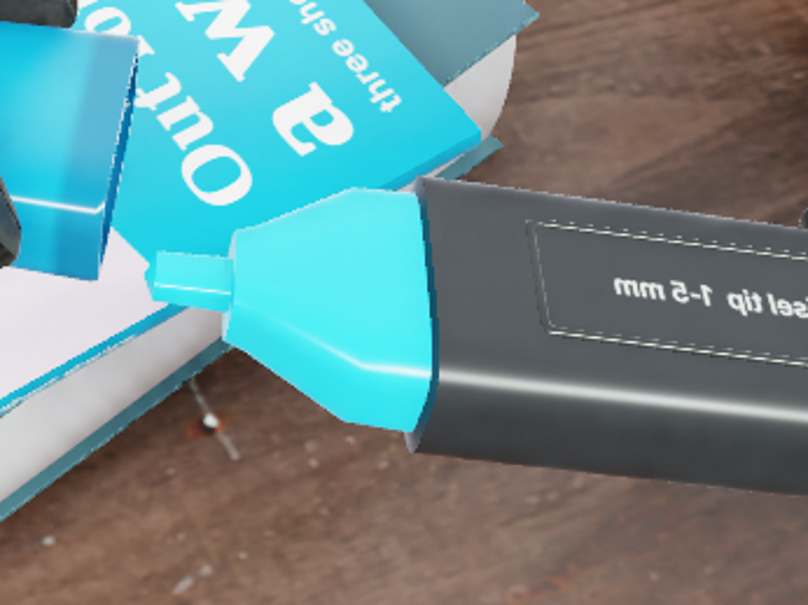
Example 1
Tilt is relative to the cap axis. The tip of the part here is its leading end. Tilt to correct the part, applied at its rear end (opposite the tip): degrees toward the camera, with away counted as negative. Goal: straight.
5°

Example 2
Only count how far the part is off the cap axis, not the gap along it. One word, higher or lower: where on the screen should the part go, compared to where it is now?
higher

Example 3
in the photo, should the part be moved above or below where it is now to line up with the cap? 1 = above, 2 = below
1

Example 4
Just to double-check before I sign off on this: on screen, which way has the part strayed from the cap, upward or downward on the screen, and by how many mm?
Downward, 10.9 mm

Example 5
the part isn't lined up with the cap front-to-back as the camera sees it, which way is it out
forward, toward the camera
